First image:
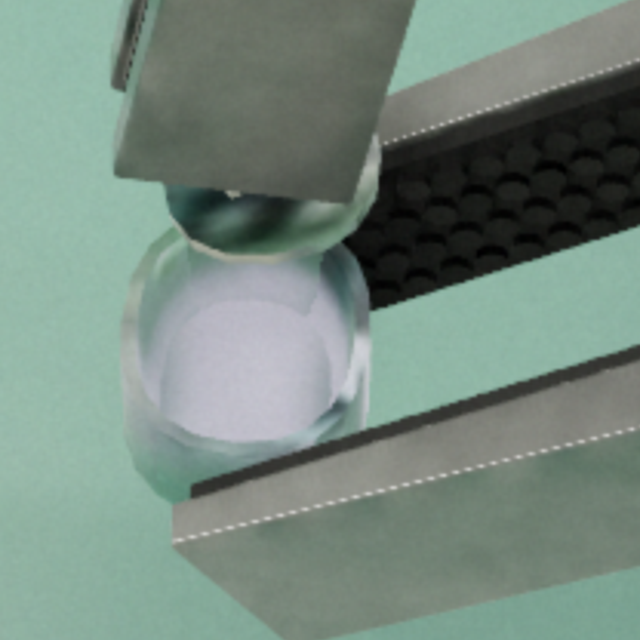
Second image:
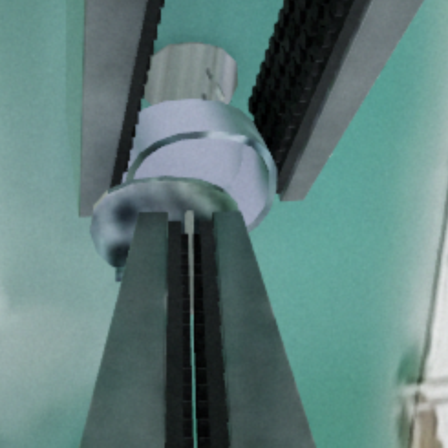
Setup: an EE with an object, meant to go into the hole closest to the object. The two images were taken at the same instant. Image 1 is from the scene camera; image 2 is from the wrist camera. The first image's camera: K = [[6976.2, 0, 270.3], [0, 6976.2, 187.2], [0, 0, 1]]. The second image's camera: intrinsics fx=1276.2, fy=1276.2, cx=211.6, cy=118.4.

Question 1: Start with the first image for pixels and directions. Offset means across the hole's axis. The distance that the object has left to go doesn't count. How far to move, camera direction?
9 mm toward the camera.

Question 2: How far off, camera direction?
9 mm too far from the camera.

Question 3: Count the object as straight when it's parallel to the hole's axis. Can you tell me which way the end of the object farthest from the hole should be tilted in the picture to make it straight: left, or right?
Right

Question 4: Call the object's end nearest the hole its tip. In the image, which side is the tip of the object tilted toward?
Right

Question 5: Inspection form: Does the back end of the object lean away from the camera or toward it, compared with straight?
The back end leans 11° away from the camera.

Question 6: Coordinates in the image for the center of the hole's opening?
(246, 330)

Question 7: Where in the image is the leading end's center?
(271, 168)

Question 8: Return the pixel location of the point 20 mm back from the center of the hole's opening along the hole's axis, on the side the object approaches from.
(248, 210)

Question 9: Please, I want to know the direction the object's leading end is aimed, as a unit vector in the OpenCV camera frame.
[0.14, 0.70, 0.71]

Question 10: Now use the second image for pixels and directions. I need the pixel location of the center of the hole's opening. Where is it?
(201, 189)

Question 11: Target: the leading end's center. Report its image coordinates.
(166, 225)

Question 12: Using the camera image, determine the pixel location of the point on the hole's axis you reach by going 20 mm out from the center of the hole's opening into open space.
(228, 253)

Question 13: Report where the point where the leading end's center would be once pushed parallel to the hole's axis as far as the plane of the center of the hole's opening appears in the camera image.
(150, 182)

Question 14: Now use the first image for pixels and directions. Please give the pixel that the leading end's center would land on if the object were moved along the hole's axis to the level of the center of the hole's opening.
(270, 252)
